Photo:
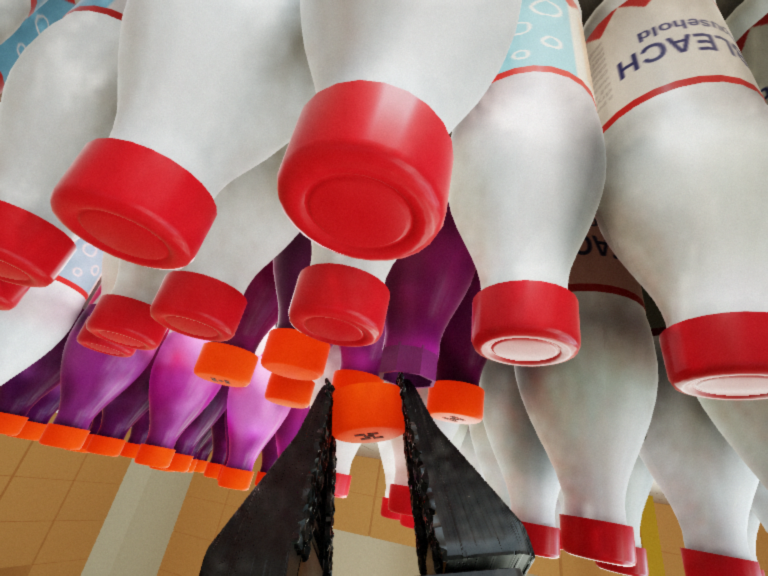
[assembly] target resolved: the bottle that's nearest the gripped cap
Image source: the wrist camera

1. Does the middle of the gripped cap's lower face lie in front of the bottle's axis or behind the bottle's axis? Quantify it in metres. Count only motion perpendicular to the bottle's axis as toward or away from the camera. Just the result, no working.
0.000 m
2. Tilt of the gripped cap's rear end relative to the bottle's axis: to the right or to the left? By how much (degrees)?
13° right
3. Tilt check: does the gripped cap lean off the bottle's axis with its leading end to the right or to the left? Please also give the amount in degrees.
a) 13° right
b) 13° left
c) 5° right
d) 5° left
b
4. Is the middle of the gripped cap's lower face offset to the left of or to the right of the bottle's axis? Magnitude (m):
0.015 m left
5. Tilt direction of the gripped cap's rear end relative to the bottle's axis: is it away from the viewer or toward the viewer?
toward
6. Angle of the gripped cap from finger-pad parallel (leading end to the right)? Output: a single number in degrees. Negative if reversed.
0
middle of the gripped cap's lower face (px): [367, 395]
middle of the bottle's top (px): [406, 380]
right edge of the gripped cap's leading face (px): [403, 393]
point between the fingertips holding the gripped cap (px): [367, 387]
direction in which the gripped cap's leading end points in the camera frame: [-0.07, -0.83, 0.56]
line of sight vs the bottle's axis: 75°
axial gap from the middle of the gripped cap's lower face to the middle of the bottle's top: 0.009 m
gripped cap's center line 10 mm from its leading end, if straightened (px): [362, 420]
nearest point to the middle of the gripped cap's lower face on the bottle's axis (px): [403, 401]
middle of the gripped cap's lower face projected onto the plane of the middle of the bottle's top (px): [371, 374]
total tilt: 14°
